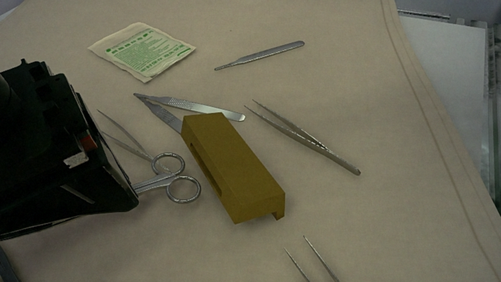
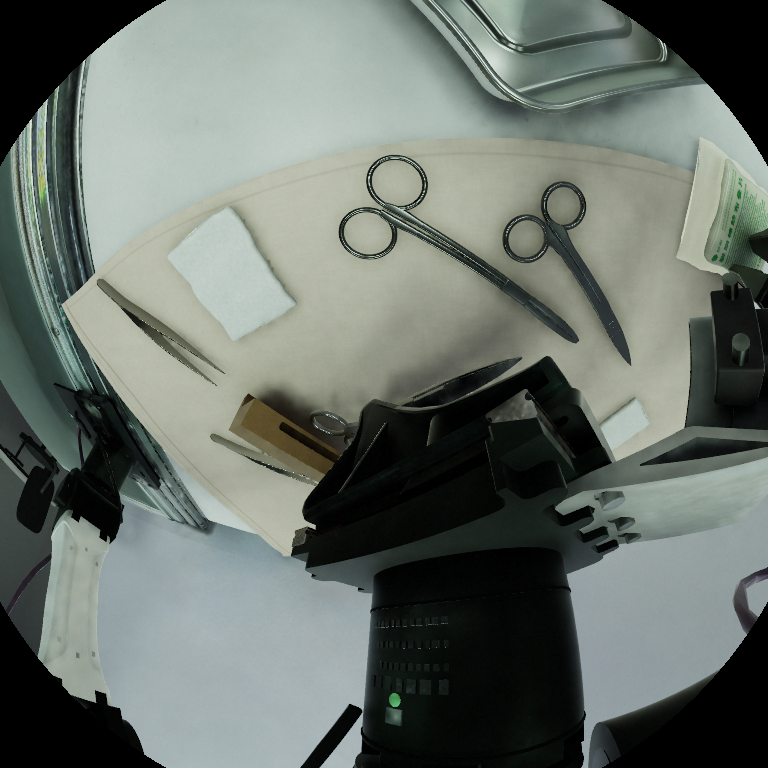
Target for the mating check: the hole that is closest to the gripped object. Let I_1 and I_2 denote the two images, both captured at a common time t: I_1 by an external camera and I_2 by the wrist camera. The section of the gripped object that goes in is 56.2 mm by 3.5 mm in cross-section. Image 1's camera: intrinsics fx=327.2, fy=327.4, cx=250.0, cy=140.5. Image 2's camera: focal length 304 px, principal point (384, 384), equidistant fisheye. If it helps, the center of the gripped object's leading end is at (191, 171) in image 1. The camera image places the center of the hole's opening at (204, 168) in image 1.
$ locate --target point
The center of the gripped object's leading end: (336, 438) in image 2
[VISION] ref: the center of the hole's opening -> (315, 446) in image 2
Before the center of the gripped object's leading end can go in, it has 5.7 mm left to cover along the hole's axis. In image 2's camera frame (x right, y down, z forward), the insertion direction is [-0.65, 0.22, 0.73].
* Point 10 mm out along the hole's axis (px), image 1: (193, 170)
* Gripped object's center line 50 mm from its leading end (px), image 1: (129, 192)
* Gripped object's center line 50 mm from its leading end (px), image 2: (381, 419)
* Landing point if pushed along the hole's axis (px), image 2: (331, 439)
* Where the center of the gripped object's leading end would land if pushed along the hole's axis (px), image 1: (197, 170)

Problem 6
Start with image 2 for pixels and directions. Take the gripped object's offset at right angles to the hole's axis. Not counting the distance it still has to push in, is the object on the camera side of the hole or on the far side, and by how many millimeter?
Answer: On the far side, 14 mm.

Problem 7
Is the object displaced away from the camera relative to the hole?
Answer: Yes

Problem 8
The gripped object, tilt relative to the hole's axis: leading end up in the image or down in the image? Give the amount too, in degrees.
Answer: Down, 8 degrees

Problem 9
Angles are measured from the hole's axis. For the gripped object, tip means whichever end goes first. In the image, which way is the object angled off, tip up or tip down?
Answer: Tip down

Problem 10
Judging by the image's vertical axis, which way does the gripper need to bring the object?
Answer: Down

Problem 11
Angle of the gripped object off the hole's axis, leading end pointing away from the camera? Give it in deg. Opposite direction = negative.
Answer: -1

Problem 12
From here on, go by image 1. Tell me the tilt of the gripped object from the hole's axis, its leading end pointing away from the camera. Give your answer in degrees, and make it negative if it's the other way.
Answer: -3

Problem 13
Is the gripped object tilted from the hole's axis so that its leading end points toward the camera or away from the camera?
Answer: Toward

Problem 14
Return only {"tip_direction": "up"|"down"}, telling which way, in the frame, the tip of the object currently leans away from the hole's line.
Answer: {"tip_direction": "up"}

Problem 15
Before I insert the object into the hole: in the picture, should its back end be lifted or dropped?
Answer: Lifted
